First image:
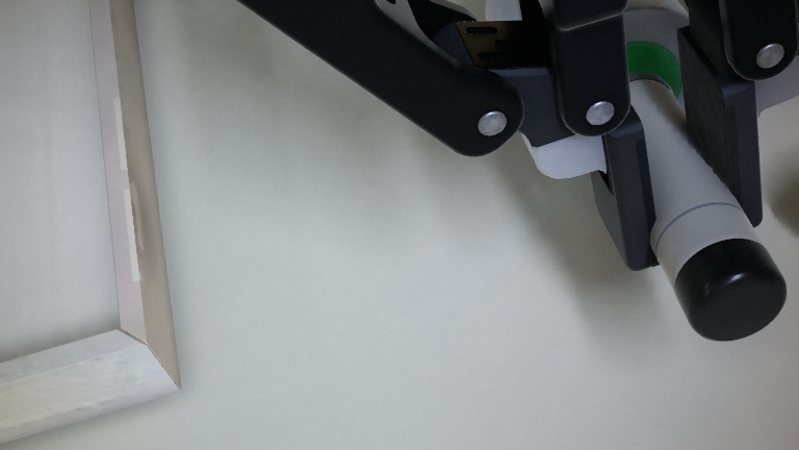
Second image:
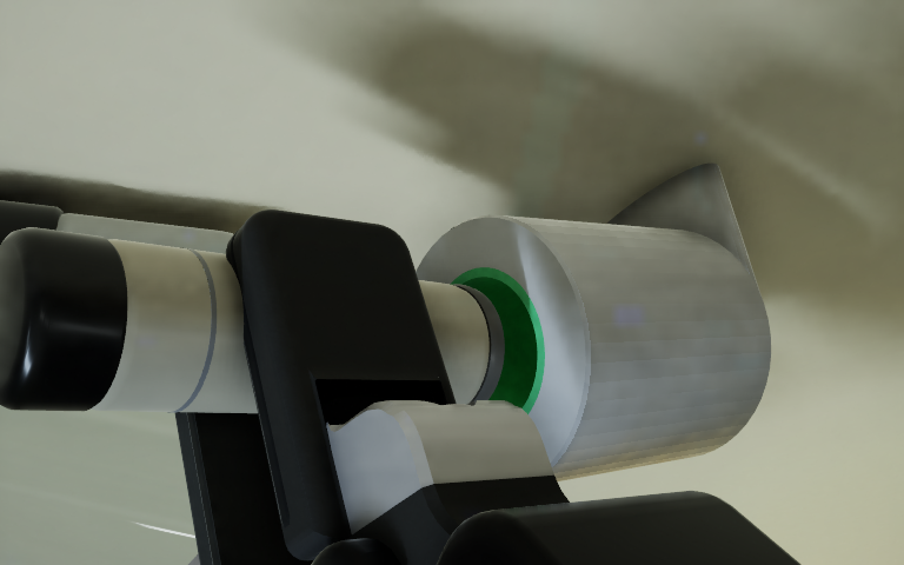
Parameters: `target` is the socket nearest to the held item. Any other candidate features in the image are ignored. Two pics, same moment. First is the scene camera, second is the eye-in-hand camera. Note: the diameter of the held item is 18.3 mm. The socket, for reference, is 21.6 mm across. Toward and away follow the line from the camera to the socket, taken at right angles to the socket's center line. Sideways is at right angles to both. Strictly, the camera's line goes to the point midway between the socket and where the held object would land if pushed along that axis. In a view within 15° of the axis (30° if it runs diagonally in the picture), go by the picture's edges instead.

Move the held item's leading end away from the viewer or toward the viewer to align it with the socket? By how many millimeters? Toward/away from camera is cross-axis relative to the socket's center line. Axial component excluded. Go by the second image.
away, 1.9 mm

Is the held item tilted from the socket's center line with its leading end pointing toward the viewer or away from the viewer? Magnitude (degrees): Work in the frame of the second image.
0°

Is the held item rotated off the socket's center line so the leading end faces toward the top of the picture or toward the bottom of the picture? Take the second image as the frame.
down

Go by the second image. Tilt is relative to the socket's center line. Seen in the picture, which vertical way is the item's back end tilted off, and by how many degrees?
Up, 5°
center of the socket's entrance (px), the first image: (628, 91)
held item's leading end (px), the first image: (629, 106)
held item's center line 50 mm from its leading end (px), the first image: (719, 270)
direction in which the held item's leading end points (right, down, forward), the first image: [-0.19, -0.66, 0.72]
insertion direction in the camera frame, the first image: [-0.21, -0.59, 0.78]
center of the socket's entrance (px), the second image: (482, 352)
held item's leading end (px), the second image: (460, 351)
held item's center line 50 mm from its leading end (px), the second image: (102, 324)
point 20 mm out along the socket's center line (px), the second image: (370, 357)
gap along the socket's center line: 5.9 mm
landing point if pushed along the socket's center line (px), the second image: (491, 349)
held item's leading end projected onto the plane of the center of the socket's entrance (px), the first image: (619, 91)
